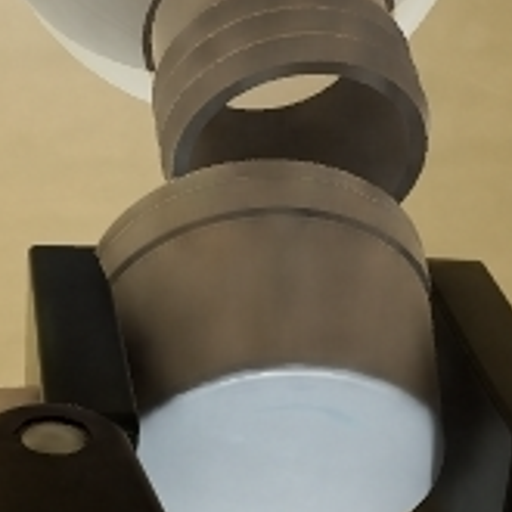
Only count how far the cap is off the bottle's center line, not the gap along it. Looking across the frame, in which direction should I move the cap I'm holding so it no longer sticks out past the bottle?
To the right.
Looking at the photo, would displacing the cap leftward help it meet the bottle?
No
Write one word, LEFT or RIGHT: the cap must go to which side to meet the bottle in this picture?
RIGHT
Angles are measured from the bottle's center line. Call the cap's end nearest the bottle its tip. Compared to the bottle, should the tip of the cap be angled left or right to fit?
Left.
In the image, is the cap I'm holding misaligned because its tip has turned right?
Yes
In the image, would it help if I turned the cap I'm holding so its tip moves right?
No
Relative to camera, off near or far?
Far
